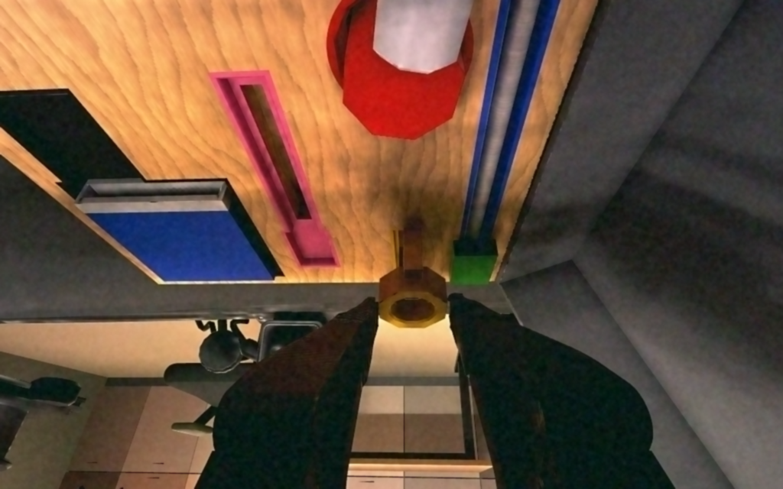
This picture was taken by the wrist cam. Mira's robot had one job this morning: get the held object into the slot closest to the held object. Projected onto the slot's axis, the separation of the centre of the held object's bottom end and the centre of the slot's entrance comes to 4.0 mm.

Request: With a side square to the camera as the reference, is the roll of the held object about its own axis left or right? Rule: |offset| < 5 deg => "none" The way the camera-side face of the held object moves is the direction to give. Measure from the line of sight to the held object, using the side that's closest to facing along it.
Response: none

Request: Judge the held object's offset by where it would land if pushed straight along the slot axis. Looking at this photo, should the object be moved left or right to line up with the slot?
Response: It should be moved left.

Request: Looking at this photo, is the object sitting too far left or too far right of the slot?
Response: It's sitting too far right.

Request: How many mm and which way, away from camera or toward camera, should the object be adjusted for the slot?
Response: 6.0 mm away from the camera.

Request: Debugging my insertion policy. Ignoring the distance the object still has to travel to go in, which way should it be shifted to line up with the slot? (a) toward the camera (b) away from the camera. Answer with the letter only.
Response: b

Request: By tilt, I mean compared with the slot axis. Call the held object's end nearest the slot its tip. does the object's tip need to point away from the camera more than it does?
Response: no

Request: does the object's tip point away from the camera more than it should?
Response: yes
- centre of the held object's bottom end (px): [411, 256]
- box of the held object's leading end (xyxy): [403, 226, 421, 280]
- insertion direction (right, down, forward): [0.02, -0.83, 0.55]
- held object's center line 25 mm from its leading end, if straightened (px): [412, 309]
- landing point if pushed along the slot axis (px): [411, 248]
